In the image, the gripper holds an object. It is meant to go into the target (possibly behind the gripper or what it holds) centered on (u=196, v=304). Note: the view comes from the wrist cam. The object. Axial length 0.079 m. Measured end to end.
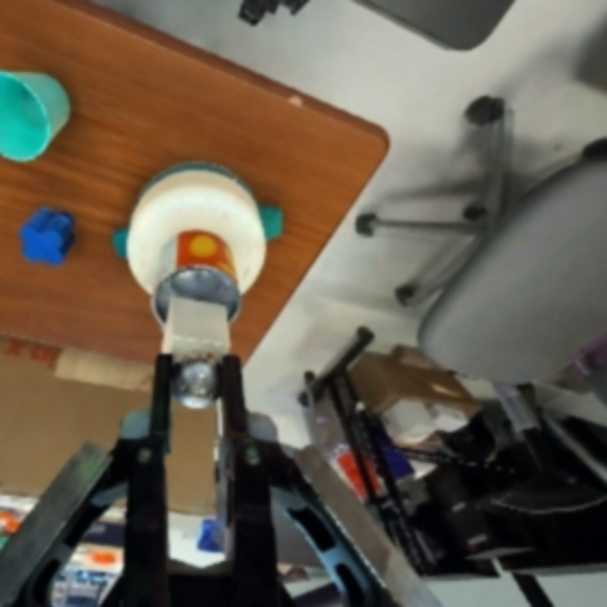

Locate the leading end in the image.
x=193, y=325
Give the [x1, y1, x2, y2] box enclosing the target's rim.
[155, 271, 236, 333]
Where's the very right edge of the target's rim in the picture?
x=236, y=304
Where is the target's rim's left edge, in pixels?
x=155, y=305
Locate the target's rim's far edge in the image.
x=196, y=333
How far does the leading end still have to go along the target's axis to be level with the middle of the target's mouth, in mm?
24.6 mm
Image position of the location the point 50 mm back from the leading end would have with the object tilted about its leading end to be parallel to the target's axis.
x=194, y=388
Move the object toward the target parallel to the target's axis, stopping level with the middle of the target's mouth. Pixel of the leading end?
x=193, y=301
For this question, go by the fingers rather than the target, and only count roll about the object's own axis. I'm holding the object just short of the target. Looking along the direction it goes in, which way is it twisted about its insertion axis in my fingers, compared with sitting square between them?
Clockwise
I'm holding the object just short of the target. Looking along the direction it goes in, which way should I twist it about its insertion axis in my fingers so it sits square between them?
Counterclockwise
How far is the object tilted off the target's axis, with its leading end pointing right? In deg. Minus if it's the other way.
-1
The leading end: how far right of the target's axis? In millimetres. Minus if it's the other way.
-2.1
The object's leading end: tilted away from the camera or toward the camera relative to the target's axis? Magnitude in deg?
away, 21°
